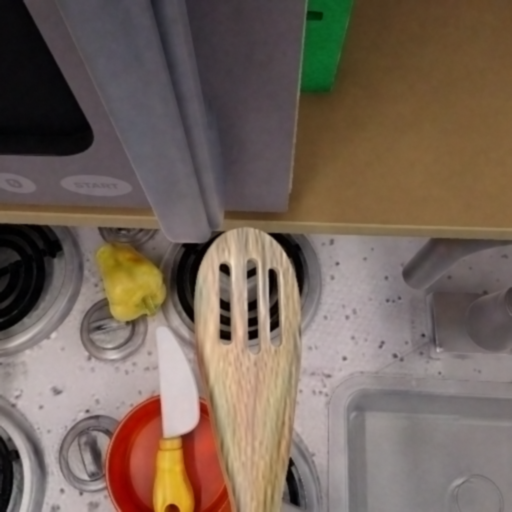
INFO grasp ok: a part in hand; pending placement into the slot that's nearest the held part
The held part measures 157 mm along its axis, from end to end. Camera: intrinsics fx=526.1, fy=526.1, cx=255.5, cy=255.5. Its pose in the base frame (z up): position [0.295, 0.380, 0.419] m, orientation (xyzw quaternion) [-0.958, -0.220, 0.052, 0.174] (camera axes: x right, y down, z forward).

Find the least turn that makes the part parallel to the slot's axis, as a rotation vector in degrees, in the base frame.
[-3, -2, 0]

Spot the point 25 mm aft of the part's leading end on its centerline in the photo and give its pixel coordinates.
(248, 308)

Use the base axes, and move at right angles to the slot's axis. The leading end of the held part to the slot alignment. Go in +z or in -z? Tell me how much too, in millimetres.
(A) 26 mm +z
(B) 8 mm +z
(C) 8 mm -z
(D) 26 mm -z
B

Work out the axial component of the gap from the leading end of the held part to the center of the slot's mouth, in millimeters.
75

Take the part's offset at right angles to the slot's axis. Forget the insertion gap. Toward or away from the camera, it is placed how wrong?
Too far away from the camera

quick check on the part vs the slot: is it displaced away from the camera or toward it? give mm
away from the camera, 8 mm

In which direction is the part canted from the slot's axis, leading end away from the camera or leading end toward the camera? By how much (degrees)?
4° toward

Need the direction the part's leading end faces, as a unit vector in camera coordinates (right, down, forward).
[-0.03, -0.96, 0.29]

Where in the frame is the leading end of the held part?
(247, 227)

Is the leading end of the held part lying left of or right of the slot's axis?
left

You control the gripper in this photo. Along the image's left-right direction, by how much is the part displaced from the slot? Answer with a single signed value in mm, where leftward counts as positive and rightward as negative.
+11 mm

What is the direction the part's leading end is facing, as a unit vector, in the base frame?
[-0.46, 0.88, 0.07]

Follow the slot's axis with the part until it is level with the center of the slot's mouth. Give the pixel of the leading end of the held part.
(242, 34)

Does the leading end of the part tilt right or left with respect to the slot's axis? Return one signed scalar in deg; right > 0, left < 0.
0

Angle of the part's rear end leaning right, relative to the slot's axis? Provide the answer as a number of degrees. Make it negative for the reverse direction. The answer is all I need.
0

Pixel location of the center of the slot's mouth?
(274, 15)
